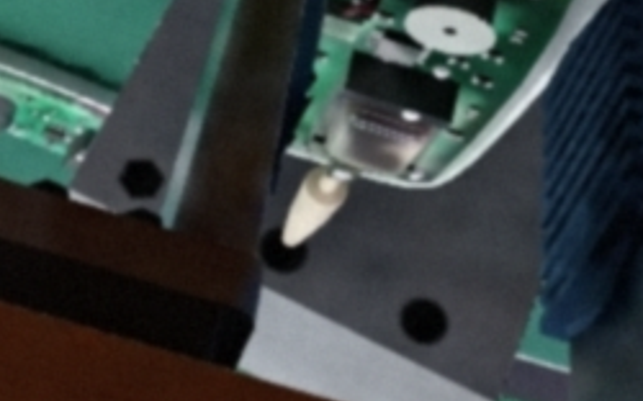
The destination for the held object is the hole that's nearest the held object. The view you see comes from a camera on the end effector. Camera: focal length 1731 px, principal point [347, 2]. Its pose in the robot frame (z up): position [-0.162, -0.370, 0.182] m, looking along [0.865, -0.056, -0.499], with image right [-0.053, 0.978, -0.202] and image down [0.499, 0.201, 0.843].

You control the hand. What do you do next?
Move the held object 1.0 mm right and 1.7 mm up in the image. Then push it straight in.
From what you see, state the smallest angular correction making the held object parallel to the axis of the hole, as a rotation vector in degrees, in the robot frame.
[0, 0, 0]
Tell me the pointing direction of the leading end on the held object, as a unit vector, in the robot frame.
[0.98, -0.21, 0.00]
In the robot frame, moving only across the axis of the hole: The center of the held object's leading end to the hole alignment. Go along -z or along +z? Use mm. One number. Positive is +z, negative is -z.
-1.8
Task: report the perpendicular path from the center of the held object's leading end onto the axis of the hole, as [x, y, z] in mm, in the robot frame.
[0.1, 0.6, -1.8]
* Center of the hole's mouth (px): [283, 250]
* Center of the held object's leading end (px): [290, 238]
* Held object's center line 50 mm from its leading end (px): [371, 120]
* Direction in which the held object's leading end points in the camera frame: [-0.25, 0.45, 0.86]
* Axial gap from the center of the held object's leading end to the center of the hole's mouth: 10.3 mm
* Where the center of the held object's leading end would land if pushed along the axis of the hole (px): [276, 259]
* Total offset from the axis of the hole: 2.0 mm
